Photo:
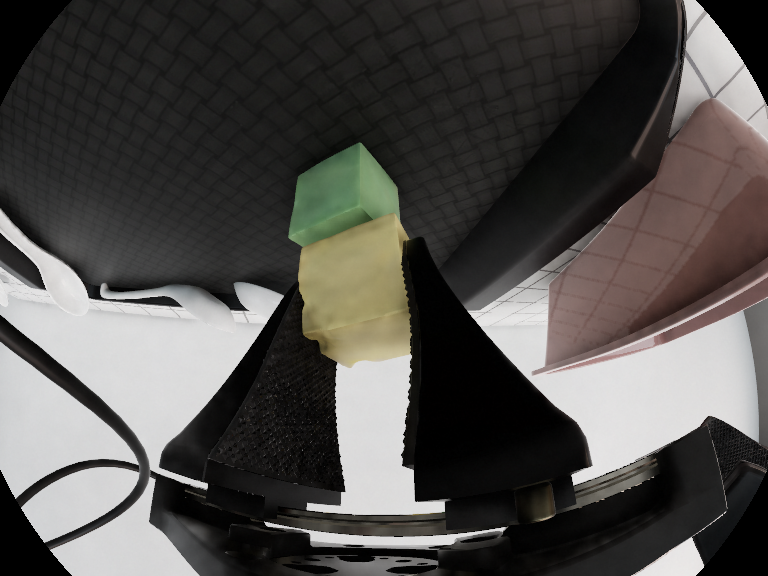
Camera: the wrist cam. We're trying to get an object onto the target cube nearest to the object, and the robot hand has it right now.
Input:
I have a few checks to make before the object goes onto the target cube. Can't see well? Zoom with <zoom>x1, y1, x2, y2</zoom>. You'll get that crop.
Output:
<zoom>240, 130, 500, 390</zoom>
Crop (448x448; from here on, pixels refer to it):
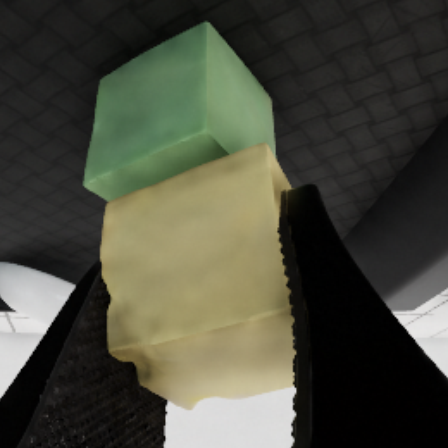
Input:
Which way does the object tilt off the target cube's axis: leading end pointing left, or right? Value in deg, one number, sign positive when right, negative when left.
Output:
-1.5
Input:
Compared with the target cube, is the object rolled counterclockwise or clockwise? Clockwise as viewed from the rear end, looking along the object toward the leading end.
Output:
Clockwise
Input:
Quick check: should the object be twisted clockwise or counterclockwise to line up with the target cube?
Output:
counterclockwise
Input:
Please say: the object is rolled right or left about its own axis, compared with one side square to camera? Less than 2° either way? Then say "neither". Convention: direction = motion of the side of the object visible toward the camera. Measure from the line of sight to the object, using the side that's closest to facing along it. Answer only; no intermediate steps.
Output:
Left
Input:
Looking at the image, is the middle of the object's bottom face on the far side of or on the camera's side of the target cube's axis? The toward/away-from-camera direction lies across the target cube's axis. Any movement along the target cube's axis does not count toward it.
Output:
Camera's side
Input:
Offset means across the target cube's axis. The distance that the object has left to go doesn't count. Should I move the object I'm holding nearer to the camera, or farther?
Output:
I should move it farther.
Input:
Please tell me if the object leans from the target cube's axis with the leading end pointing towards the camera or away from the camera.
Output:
Away
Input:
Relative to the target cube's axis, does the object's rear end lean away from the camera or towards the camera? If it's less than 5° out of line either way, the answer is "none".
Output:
Towards
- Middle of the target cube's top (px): [184, 196]
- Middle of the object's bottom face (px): [217, 217]
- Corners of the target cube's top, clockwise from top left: [80, 188], [207, 133], [282, 205], [168, 241]
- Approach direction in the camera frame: [-0.05, -0.92, 0.38]
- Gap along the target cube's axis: 10 mm
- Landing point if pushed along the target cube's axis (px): [216, 180]
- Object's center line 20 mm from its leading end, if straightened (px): [220, 307]
